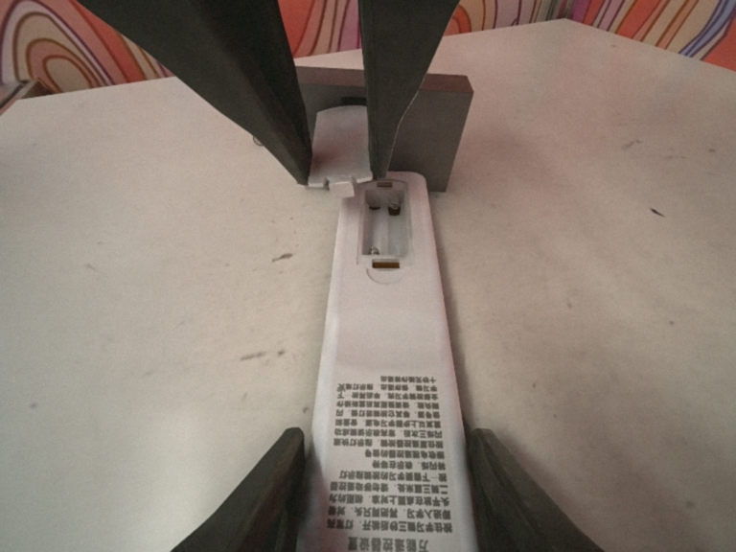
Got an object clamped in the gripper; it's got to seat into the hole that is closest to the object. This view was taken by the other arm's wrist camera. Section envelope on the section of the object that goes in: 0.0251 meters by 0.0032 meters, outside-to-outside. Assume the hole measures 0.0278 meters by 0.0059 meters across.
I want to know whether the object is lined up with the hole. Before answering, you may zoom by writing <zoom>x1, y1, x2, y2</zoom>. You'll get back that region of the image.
<zoom>240, 10, 440, 210</zoom>
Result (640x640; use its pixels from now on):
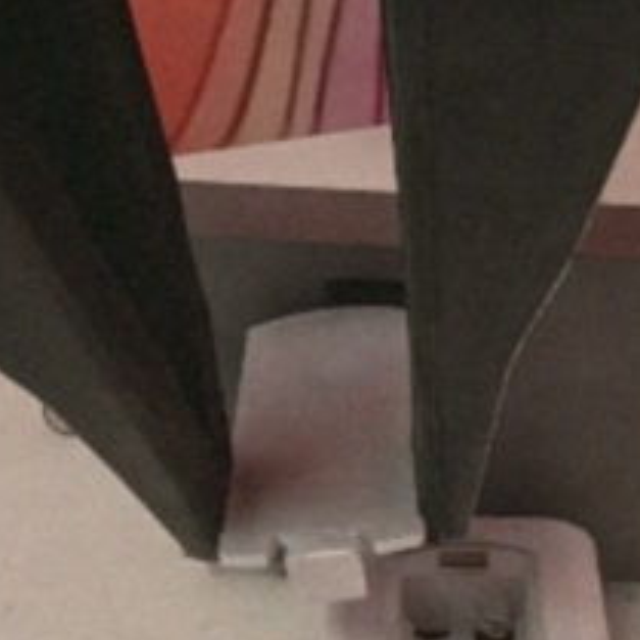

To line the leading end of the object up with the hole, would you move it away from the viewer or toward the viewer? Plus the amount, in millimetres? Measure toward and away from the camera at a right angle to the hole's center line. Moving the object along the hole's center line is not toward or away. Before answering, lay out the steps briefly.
Leading end at (327, 317), hole at (411, 301)
Gap along the axis ≈ 1.3 mm
Pushed straight in, it lands at (328, 313)
Its miss has a component of 31.9 px away from the viewer
Scale that way ≈ 6.63 px/mm
Offset = 31.9 / 6.63 = 4.8 mm
Final answer: Toward, 4.8 mm

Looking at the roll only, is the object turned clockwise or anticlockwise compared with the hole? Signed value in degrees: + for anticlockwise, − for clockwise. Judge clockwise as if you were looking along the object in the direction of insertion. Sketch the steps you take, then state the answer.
Across its leading end, its midline runs from (271, 324) to (384, 309)
Matched to the hole, that would run from (270, 316) to (385, 317)
So it's rolled about 8° anticlockwise
Final answer: 8

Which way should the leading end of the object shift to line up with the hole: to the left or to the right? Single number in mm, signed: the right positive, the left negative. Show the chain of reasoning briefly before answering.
Leading end at (327, 317), hole at (411, 301)
Gap along the axis ≈ 1.3 mm
Pushed straight in, it lands at (328, 313)
Its miss has a component of 80.2 px to the left
Scale that way ≈ 6.36 px/mm
Offset = 80.2 / 6.36 = 12.6 mm
Final answer: 12.6

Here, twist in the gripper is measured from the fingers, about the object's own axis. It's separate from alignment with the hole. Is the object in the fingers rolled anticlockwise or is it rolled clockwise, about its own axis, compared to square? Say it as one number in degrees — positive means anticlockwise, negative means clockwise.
1

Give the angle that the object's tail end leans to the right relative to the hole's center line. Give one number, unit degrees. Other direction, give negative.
5

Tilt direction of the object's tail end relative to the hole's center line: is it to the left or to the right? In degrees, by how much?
Right, 5°
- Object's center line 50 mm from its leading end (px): (323, 499)
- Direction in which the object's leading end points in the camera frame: [-0.04, -0.80, 0.59]
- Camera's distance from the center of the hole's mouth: 17.3 cm
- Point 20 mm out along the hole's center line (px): (405, 360)
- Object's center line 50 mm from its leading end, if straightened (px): (287, 489)
